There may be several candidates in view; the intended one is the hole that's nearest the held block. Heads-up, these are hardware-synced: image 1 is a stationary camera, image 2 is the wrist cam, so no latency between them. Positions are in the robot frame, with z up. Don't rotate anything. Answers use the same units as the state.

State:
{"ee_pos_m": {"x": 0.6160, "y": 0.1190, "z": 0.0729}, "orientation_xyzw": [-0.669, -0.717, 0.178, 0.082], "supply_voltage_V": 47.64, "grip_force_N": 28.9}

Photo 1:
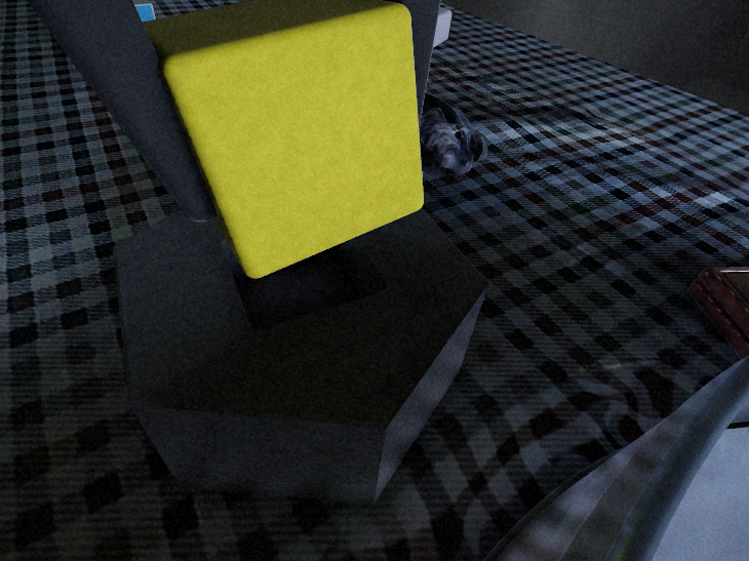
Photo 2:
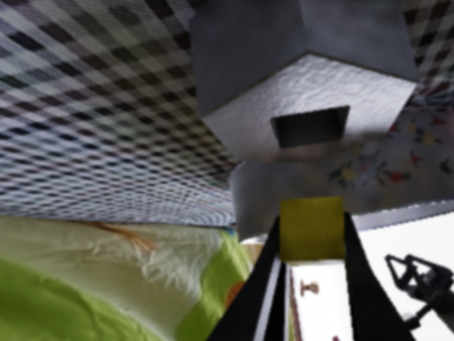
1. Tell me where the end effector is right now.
{"x": 0.6160, "y": 0.1190, "z": 0.0729}

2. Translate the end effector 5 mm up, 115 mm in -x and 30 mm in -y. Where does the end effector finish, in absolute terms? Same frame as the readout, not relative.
{"x": 0.5010, "y": 0.0890, "z": 0.0779}
